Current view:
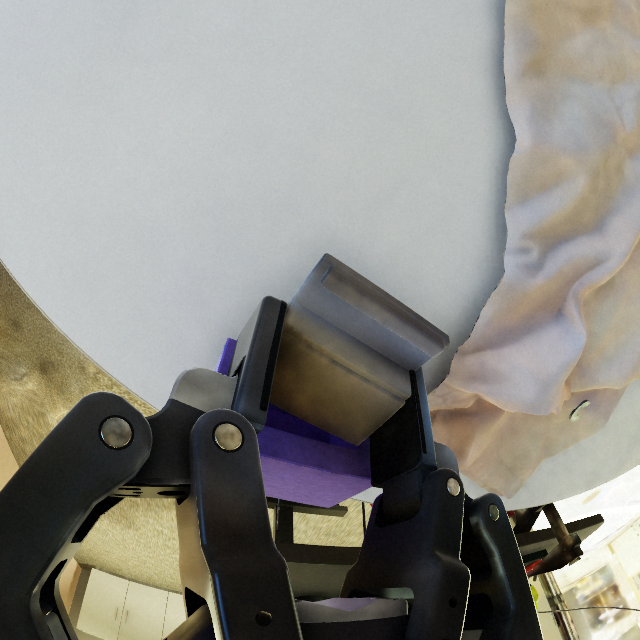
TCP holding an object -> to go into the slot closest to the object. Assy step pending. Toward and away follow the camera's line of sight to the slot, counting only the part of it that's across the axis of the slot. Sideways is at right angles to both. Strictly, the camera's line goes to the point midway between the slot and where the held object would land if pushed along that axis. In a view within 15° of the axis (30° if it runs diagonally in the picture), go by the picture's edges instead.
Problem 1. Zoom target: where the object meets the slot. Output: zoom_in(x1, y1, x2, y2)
zoom_in(170, 260, 420, 510)
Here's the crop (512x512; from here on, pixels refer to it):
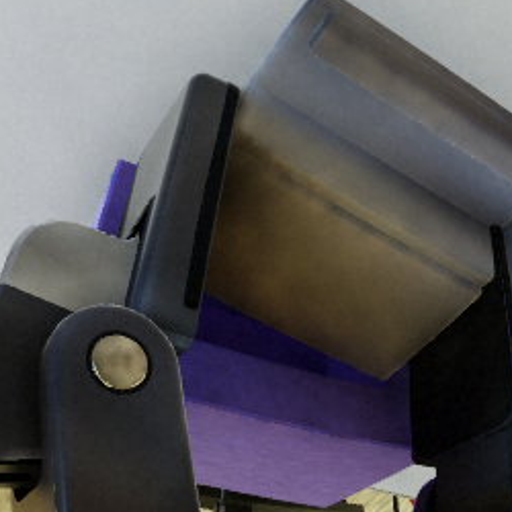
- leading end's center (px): (281, 278)
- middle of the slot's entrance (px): (272, 307)
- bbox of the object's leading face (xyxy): [139, 169, 397, 384]
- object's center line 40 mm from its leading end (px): (443, 132)
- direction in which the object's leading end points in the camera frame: [-0.51, 0.59, 0.63]
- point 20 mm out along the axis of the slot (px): (331, 242)
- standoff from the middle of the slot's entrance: 7 mm
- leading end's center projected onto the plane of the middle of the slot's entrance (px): (264, 298)
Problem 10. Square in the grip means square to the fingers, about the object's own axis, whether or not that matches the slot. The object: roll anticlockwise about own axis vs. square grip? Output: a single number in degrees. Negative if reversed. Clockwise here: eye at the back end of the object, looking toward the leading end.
-9
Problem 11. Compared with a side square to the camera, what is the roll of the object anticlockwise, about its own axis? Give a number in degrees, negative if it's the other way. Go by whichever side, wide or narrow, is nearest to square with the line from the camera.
26
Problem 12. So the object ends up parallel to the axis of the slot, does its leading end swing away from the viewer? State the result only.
no
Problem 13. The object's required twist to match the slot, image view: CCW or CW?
CCW
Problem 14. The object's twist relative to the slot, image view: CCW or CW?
CW
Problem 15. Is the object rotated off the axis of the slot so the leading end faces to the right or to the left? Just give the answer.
left
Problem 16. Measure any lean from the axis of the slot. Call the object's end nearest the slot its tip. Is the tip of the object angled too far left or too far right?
Too far left
